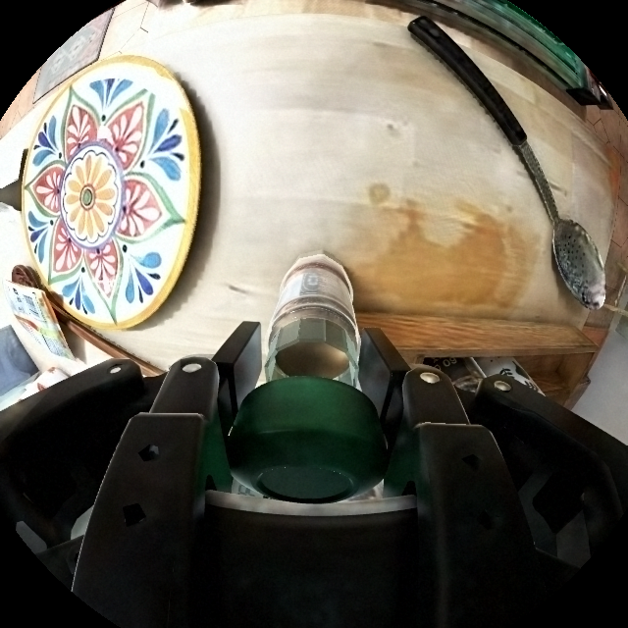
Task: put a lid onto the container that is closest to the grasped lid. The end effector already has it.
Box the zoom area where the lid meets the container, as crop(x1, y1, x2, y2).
crop(160, 290, 400, 530)
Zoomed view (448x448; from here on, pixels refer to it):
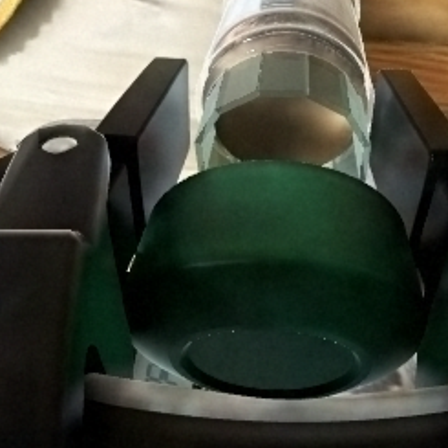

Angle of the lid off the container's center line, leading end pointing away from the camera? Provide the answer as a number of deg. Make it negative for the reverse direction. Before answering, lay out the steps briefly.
If it were straight, the lid would be seen about 53° from end-on
It's seen about 53° from end-on
Its tail end leans 53 - 53 = 0°
Answer: 0

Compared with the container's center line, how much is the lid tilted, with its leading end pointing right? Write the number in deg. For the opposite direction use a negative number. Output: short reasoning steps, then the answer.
Leading end at (276, 254)
10 mm back along its center line: (273, 309)
If it were straight, that would be at (273, 309)
The difference has a component of 0.1 px left
At about 7.27 px/mm, that's 0.1 / 7.27 = 0.0 mm
Its tail end leans asin(0.0 / 10) = 0° that way
Answer: 0

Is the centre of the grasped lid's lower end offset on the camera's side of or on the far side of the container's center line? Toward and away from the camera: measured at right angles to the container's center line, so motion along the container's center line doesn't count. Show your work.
Leading end at (276, 254), container at (282, 163)
Gap along the axis ≈ 24.3 mm
Pushed straight on, it lands at (281, 152)
Its miss has a component of 10.3 px towards the camera
Scale that way ≈ 3.9 px/mm
Offset = 10.3 / 3.9 = 2.6 mm
Answer: Camera's side
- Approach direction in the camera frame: [0.02, -0.46, 0.89]
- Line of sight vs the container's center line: 42 degrees
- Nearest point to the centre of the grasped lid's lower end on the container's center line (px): (277, 264)
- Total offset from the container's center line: 2.7 mm
